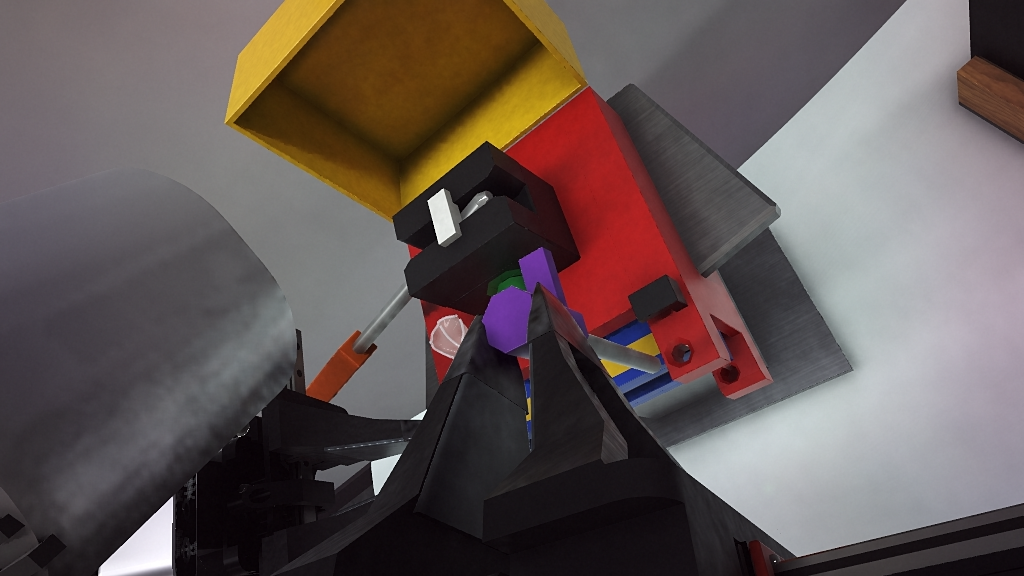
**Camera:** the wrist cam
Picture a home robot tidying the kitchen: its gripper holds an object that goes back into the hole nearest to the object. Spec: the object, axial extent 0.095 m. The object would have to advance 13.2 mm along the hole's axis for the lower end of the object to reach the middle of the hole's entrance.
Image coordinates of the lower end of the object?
(658, 366)
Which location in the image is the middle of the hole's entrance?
(679, 352)
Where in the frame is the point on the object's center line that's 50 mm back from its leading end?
(594, 346)
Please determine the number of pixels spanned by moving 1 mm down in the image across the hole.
2.6
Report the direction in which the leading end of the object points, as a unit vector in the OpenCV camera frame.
[0.58, 0.23, 0.78]
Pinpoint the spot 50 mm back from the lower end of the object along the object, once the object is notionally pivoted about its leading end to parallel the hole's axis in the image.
(591, 343)
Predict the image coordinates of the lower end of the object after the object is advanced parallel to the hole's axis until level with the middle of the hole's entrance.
(672, 371)
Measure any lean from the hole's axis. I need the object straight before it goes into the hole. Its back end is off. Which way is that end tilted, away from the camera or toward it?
Toward the camera.
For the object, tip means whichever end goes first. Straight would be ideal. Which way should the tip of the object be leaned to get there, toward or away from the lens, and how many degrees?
Toward the lens, 2°
